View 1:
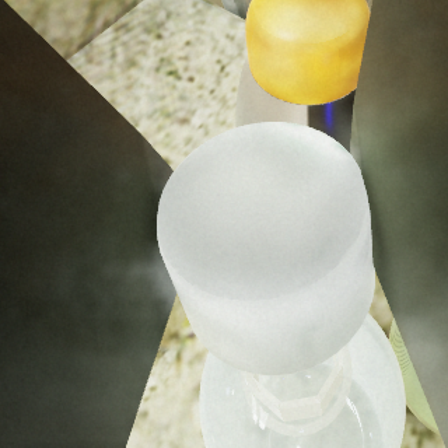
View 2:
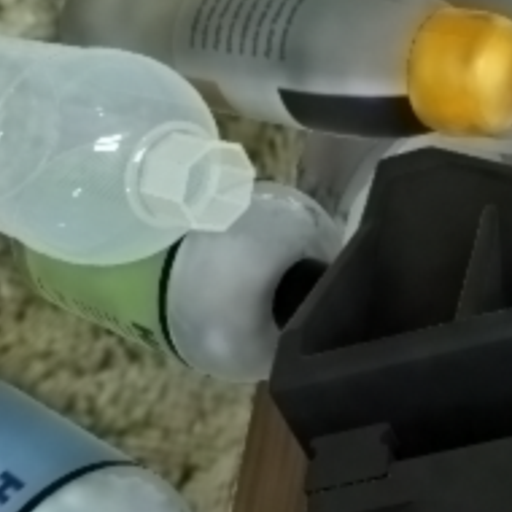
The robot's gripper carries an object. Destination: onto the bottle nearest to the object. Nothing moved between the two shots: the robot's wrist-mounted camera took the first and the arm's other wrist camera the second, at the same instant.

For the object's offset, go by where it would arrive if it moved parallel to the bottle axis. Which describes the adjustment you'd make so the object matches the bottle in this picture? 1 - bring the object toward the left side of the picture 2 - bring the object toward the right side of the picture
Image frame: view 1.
1
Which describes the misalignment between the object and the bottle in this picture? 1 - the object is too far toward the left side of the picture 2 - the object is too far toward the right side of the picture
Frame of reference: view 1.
2
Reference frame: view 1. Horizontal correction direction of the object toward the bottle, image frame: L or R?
L
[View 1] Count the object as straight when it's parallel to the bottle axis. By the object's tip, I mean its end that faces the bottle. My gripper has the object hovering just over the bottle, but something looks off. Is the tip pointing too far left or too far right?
Too far right.
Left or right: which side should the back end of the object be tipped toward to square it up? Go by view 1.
Right
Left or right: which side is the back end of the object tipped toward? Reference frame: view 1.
Left
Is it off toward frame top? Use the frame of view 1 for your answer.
No
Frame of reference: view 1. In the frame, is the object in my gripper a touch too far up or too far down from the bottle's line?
down
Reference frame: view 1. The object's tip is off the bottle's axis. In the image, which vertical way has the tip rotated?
Down
